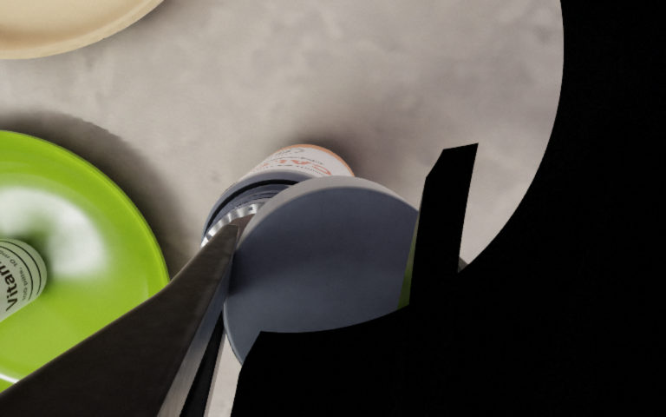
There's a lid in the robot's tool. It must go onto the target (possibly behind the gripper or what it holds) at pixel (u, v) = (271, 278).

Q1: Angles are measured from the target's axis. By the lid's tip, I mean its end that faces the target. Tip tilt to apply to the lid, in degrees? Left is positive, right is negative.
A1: -6°
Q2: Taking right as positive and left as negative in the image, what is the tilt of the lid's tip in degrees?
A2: -6°
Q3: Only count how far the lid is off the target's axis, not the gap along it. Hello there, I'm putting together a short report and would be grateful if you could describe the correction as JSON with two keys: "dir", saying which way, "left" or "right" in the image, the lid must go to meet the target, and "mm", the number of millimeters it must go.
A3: {"dir": "left", "mm": 15.6}
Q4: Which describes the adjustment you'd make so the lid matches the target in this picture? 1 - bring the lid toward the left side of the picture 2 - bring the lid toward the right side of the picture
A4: 1
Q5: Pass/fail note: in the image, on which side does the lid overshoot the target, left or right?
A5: Right
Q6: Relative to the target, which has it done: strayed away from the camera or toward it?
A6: toward
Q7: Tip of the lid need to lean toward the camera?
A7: Yes
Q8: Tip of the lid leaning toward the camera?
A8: No
